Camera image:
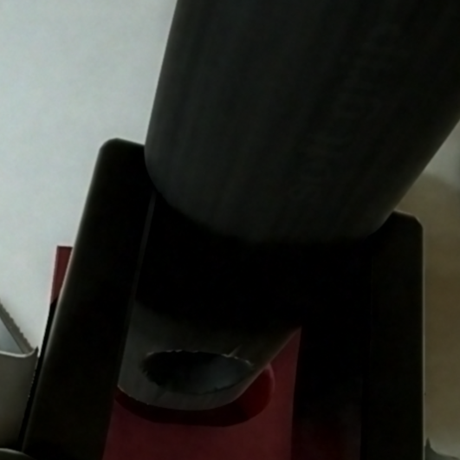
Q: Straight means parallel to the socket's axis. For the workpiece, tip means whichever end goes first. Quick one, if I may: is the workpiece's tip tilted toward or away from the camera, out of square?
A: Toward
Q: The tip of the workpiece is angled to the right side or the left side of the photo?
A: It is angled to the left side.
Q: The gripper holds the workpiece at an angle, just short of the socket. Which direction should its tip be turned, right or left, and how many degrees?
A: Right, 6 degrees
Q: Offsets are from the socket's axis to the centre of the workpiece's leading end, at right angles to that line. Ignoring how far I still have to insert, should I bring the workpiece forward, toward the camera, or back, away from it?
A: I should bring it back.
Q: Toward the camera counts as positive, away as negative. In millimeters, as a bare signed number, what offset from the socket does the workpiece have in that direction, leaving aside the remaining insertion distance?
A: 1.6
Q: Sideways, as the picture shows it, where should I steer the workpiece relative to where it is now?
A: Further right
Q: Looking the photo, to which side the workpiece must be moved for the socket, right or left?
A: Right
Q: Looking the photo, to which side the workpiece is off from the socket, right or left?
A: Left
